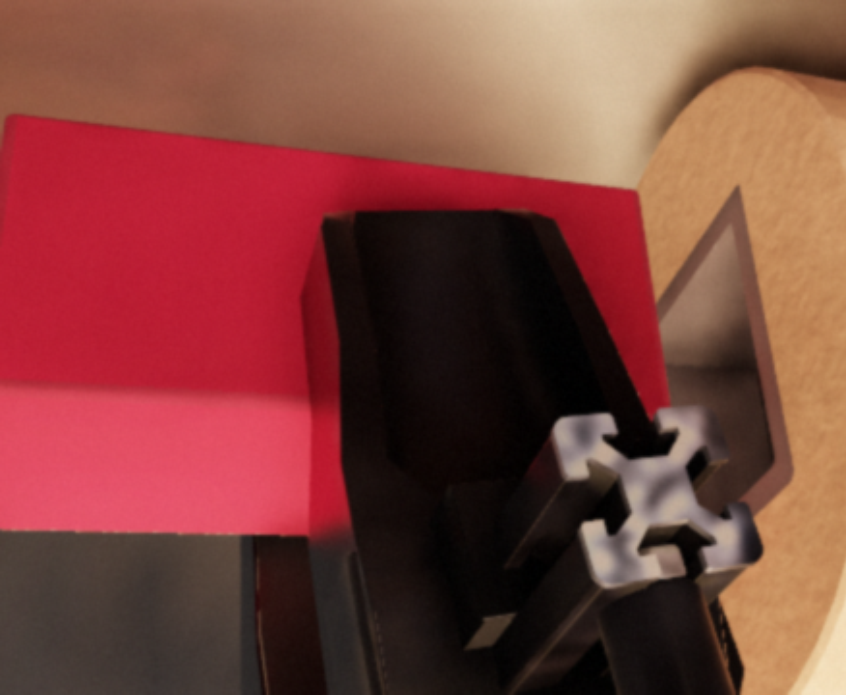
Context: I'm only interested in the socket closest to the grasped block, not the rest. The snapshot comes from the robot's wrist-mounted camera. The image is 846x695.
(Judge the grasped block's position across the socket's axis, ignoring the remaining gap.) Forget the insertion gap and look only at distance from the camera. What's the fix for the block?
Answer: Move it away from the camera.
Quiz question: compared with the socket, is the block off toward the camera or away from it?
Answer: Toward it
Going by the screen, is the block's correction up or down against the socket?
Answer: The correction is down on the screen.
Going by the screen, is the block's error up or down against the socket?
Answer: The error is up on the screen.
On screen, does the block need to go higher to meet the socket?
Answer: No
